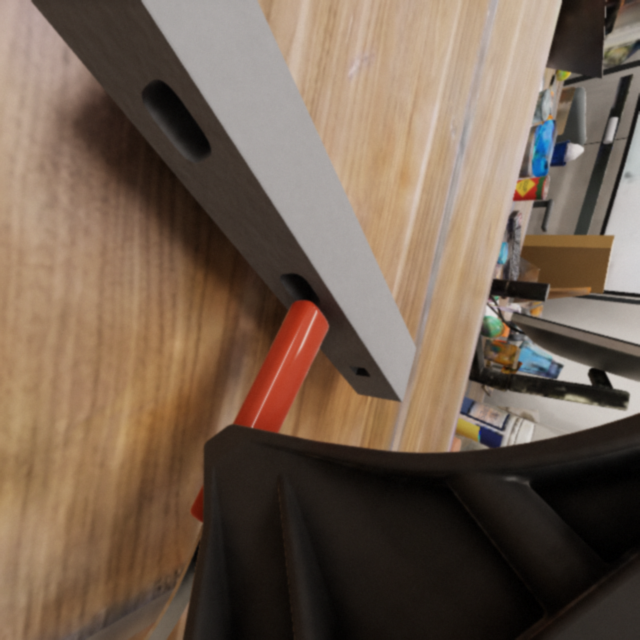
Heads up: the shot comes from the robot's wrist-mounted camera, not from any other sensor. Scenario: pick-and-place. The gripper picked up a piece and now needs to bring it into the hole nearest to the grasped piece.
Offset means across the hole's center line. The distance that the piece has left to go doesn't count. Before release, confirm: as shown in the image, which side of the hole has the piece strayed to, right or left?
Right
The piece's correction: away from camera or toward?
Toward the camera.
